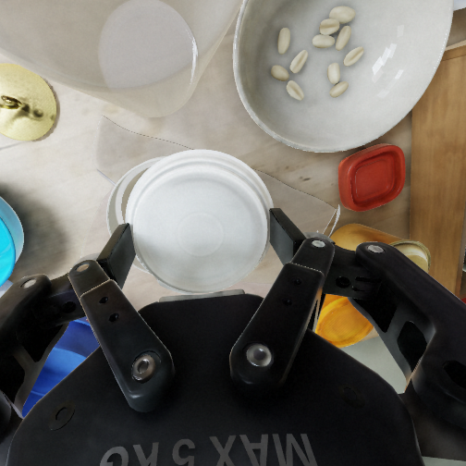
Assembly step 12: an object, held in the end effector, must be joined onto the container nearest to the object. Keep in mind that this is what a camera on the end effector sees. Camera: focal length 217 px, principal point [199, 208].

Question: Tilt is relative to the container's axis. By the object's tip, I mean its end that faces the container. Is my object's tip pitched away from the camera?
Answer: Yes.
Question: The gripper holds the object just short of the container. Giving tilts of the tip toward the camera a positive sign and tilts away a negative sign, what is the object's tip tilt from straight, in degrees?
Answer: -5.6°
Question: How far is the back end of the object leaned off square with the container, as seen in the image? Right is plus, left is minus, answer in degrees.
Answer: -5.8°
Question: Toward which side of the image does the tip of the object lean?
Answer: Right
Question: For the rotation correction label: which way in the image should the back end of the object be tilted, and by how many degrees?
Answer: Right, 5.8°
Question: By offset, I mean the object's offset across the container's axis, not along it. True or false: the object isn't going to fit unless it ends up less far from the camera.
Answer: False
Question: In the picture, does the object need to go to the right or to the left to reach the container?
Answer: It needs to go to the left.
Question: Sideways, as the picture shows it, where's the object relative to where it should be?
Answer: Too far right
